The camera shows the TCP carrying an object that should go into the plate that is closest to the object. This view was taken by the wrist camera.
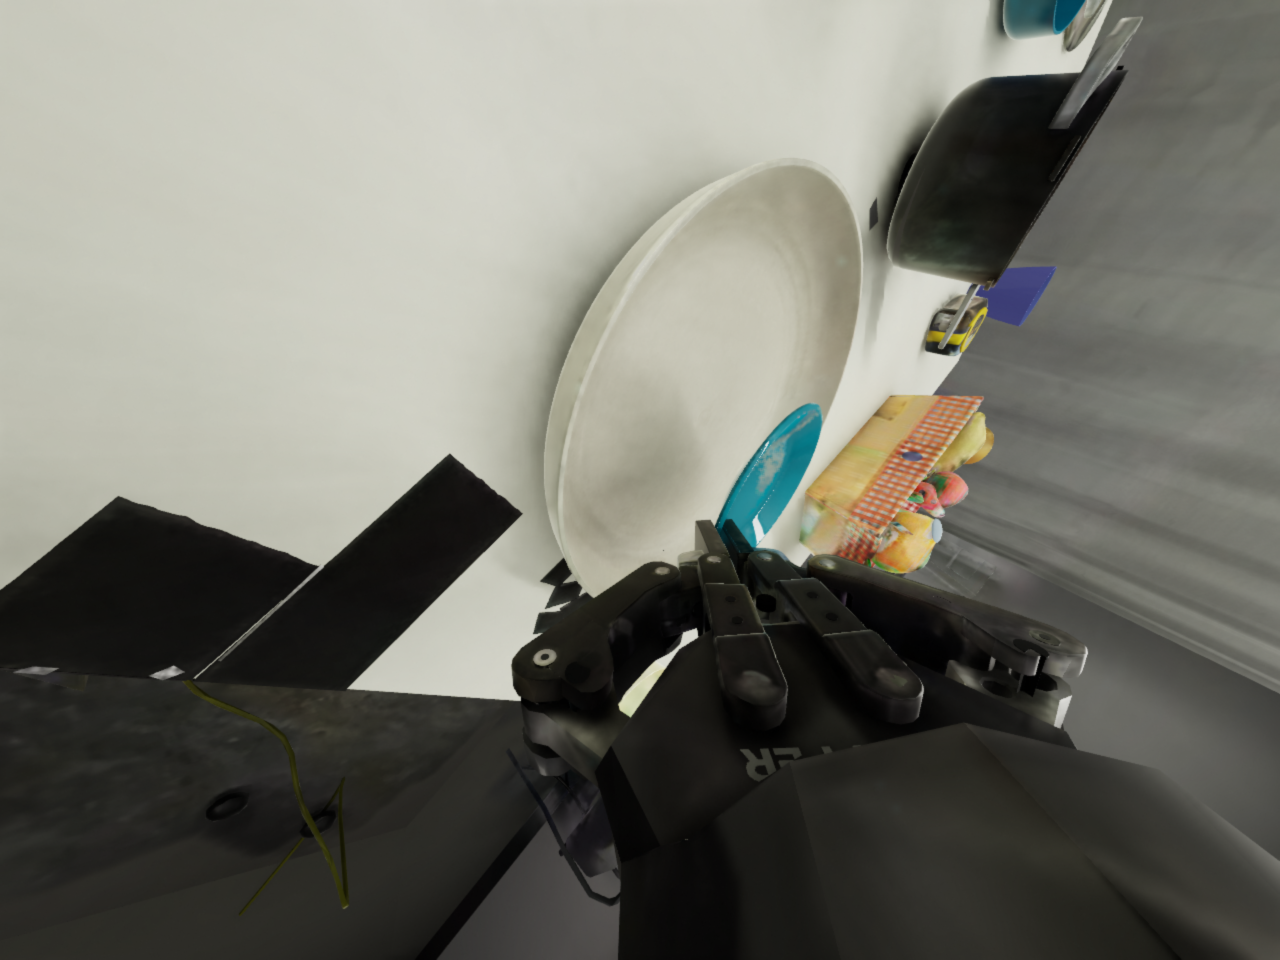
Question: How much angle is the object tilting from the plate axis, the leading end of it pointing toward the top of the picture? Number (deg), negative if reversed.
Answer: 1.2

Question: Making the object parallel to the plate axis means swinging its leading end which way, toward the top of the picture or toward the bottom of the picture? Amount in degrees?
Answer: 1.2° down

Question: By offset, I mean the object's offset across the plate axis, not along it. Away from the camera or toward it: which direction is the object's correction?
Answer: Away from the camera.

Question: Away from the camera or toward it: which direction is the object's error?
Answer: Toward the camera.

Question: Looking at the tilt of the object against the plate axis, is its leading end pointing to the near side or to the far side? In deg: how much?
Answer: 4.8° to the near side

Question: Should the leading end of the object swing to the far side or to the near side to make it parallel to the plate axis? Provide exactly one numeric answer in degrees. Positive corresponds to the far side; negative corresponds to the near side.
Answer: 4.8
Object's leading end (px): (751, 484)
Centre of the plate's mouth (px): (743, 436)
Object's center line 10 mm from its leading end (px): (768, 494)
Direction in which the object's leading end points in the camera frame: [-0.70, -0.49, 0.52]
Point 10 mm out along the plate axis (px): (757, 443)
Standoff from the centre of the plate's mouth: 25.8 mm
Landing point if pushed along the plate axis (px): (713, 463)
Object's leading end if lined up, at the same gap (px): (781, 455)
